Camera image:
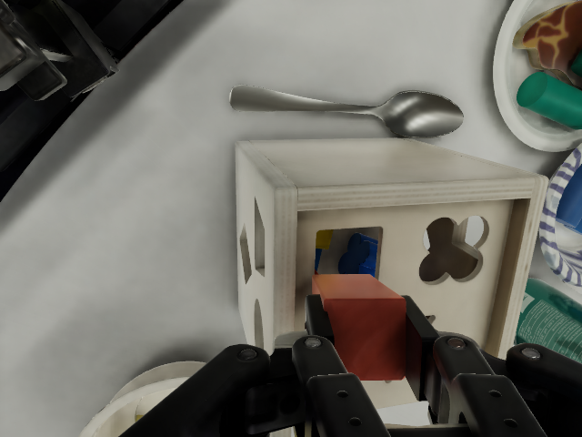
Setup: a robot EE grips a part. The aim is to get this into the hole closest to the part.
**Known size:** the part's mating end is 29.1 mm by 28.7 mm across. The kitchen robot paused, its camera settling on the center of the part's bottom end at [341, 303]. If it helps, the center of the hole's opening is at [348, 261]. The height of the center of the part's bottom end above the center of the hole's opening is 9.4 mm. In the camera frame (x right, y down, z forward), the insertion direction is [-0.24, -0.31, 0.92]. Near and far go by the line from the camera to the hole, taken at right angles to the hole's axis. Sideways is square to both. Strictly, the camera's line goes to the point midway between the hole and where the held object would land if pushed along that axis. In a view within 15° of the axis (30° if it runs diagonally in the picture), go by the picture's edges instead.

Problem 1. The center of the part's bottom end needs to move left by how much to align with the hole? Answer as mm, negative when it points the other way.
-16
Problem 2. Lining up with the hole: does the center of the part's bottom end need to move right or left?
Right
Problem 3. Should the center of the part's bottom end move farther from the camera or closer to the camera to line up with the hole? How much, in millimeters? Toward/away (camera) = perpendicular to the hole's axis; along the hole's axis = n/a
11 mm closer
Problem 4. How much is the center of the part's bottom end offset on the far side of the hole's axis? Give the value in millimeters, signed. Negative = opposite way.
11
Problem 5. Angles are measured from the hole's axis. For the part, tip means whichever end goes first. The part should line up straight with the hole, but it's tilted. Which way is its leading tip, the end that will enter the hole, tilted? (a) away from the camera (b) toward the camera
a
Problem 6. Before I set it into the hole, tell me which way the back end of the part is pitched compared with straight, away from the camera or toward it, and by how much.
Toward the camera by 22°
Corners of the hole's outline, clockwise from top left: [316, 230], [383, 226], [377, 289], [313, 295]
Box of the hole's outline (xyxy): [313, 226, 383, 295]
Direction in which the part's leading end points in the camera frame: [-0.02, -0.01, 1.00]
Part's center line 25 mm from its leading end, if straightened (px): [361, 331]
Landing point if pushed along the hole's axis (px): [335, 294]
